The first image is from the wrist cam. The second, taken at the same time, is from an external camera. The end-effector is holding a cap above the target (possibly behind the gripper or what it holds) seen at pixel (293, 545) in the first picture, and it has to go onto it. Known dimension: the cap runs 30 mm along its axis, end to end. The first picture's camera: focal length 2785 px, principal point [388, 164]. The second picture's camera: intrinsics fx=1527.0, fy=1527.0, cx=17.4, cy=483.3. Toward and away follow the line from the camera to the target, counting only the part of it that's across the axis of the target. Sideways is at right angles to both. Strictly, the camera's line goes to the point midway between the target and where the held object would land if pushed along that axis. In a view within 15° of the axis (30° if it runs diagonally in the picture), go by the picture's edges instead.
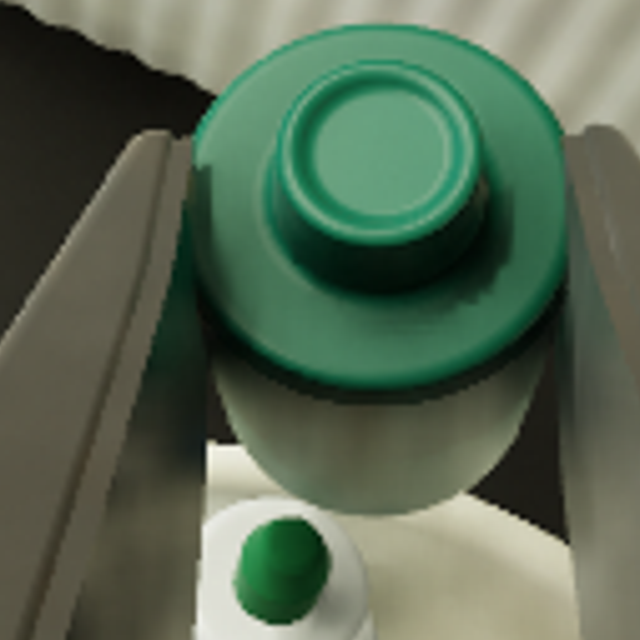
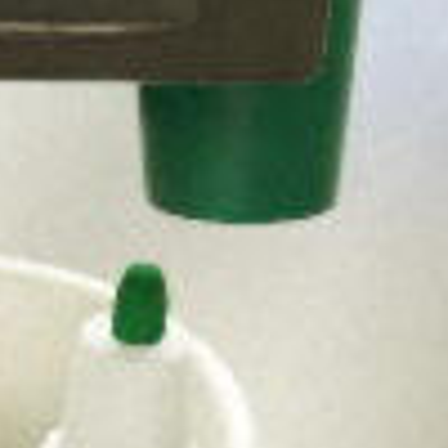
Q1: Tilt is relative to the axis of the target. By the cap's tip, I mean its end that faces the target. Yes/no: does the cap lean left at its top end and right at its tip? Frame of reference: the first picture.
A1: yes

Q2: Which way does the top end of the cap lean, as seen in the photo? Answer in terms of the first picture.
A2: Left

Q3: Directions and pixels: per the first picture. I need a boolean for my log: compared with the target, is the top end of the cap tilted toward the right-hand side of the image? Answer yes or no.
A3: no

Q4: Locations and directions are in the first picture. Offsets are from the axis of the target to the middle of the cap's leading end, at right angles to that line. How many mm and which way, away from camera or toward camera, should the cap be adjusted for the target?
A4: 8.8 mm toward the camera.

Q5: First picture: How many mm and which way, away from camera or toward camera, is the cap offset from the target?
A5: 8.8 mm away from the camera.
